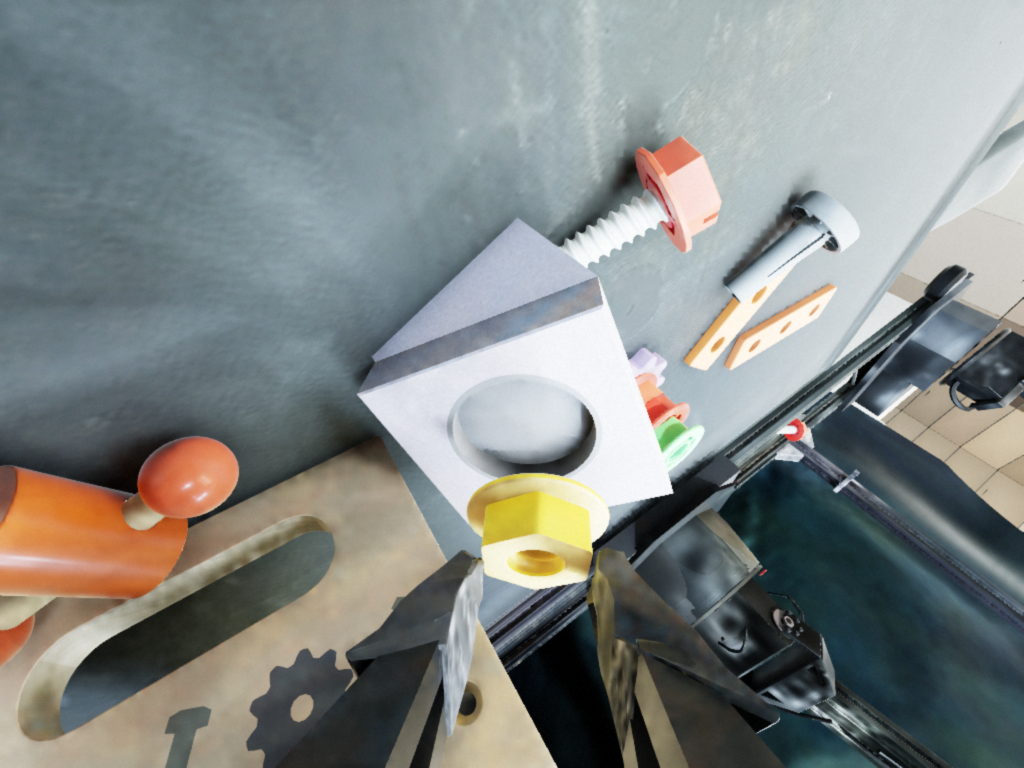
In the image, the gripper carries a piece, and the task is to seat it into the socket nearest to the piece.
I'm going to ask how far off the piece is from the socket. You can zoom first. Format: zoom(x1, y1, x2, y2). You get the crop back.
zoom(400, 290, 670, 560)
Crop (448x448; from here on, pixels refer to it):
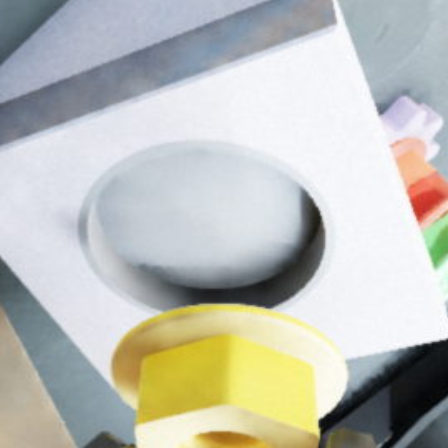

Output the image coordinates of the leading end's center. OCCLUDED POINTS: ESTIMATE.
(227, 370)

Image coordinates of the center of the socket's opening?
(205, 243)

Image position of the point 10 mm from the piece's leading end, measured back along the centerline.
(226, 435)

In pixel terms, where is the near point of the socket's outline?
(208, 148)

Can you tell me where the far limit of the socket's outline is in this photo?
(202, 319)

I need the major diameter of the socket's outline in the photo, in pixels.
239 px

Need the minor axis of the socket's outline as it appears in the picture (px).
170 px

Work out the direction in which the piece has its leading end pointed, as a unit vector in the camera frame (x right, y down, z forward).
[0.07, -0.67, 0.74]

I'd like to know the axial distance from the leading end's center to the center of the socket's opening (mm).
22 mm

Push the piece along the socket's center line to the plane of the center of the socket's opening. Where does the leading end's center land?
(231, 261)

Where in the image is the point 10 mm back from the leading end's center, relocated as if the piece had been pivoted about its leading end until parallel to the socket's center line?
(225, 433)

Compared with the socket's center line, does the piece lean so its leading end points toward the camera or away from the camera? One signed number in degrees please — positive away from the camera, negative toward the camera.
-4

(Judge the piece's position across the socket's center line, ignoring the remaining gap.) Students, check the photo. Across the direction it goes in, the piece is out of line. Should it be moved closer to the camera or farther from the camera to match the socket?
Closer

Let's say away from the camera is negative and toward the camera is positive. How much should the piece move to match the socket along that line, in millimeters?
+4 mm

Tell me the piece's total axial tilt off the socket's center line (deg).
4°
